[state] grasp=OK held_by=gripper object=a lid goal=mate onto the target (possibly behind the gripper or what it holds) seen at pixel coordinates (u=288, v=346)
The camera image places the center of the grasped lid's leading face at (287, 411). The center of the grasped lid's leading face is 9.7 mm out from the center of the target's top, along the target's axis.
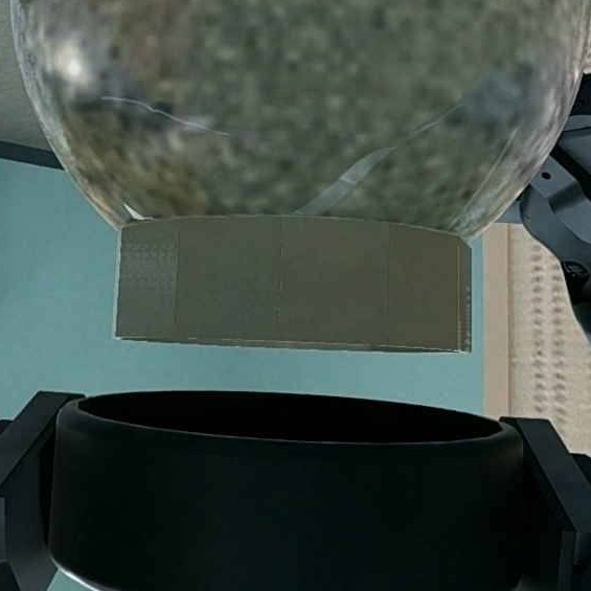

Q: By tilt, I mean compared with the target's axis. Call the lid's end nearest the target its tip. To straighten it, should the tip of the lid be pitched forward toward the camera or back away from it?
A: The tip should be pitched back away from the camera.
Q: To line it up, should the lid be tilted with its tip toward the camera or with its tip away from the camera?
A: Tilt it 3.6° with its tip away from the camera.
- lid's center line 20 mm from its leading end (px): (281, 554)
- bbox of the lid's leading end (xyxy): [59, 389, 522, 446]
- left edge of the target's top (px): (110, 338)
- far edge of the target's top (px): (288, 349)
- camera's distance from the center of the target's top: 16.1 cm
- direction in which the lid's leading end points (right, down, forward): [0.05, -0.99, 0.11]
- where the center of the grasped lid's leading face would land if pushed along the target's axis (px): (289, 343)
